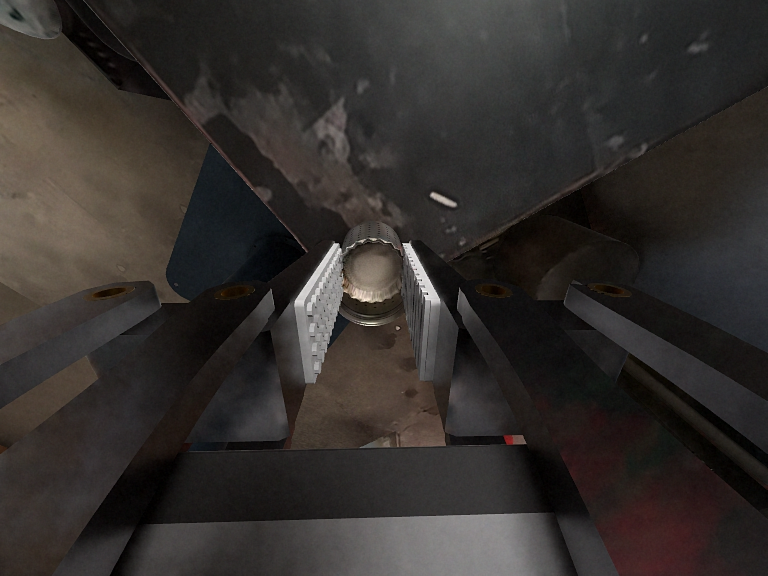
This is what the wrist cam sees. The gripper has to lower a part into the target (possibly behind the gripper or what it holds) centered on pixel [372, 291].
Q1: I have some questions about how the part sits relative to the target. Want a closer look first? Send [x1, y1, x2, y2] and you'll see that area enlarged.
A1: [240, 170, 460, 390]
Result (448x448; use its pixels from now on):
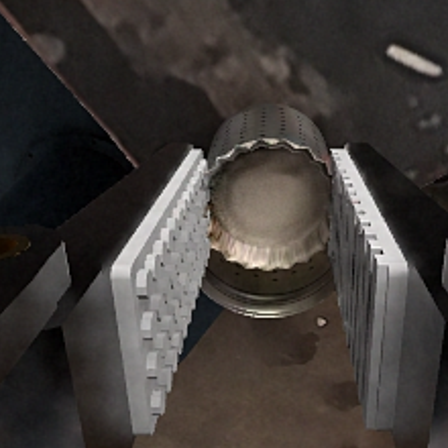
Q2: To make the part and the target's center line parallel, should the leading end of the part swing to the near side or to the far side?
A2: Far side
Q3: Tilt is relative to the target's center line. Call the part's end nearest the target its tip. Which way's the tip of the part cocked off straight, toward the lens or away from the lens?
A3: Toward
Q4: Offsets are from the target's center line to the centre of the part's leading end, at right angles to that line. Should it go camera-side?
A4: No.
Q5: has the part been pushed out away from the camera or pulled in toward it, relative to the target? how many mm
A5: pulled in toward the camera, 13 mm
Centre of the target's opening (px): (269, 248)
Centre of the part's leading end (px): (269, 195)
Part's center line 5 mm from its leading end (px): (269, 208)
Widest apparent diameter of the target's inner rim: 169 px
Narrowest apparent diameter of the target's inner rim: 146 px
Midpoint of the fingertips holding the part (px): (269, 205)
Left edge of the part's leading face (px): (205, 195)
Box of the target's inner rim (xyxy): [183, 169, 353, 315]
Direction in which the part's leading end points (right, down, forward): [-0.03, -0.57, 0.82]
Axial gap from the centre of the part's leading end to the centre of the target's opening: 1 mm
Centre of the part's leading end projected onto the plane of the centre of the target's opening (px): (269, 192)
